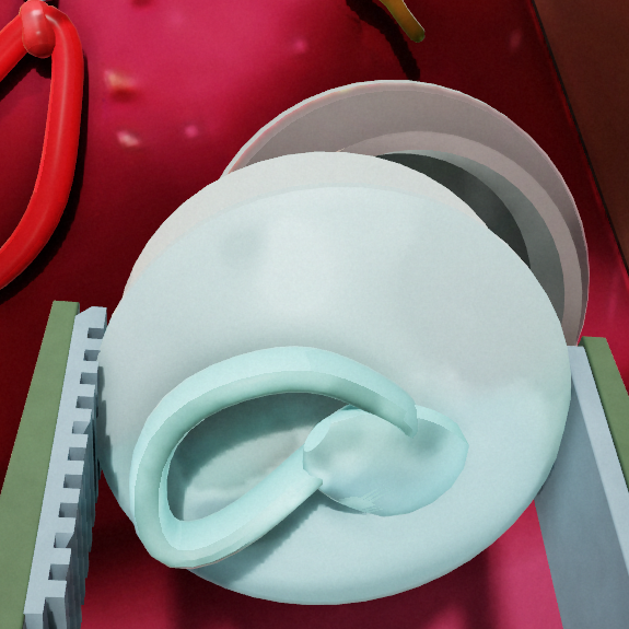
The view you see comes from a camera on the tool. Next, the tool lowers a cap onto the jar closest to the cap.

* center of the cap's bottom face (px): (319, 345)
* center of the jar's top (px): (416, 301)
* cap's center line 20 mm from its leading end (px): (331, 409)
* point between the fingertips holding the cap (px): (324, 378)
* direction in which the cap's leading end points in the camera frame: [-0.05, -0.42, 0.90]
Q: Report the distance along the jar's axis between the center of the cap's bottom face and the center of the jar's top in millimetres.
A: Unclear from nearly end-on: about 0 to 17 mm. A look from the side would help.
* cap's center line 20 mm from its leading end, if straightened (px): (328, 368)
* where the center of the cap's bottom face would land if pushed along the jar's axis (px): (315, 334)
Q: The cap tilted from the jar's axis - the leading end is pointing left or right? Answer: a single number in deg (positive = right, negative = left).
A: -1.6
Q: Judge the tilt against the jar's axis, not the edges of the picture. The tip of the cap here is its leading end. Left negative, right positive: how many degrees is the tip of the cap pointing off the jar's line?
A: -1.6°
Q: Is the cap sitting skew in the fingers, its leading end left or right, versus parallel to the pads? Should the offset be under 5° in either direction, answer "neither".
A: neither
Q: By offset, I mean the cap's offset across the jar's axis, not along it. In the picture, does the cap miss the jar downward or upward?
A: It misses downward in the picture.
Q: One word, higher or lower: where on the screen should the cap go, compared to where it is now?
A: higher
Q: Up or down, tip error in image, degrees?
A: Up 17.8°
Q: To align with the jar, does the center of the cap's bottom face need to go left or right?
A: right
